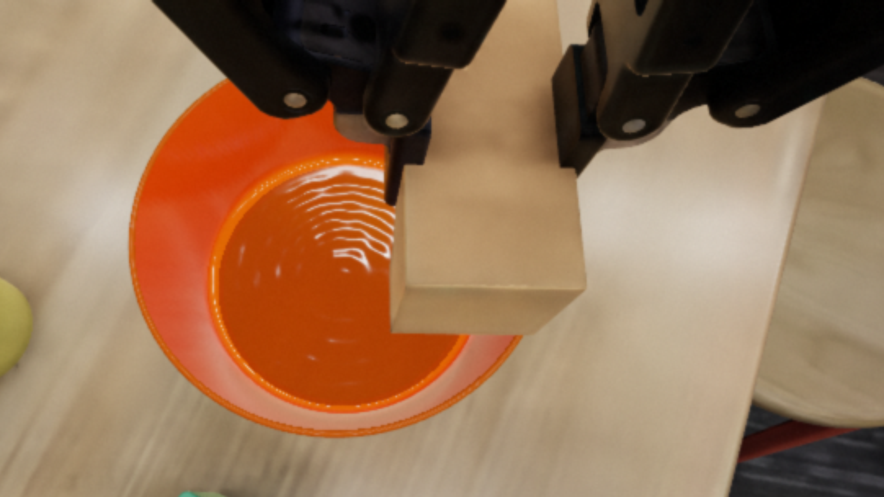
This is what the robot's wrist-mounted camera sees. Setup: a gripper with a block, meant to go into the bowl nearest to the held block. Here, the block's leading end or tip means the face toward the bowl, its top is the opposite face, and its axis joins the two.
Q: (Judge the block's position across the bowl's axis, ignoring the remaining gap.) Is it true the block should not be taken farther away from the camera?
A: Yes
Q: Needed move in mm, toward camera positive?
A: 6.2 mm
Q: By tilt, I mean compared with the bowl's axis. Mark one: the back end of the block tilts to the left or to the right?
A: right
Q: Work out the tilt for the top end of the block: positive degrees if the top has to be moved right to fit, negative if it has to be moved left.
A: -3°
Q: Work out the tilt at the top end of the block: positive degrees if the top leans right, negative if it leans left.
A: +3°
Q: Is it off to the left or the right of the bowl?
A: right
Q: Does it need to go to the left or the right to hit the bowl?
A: left
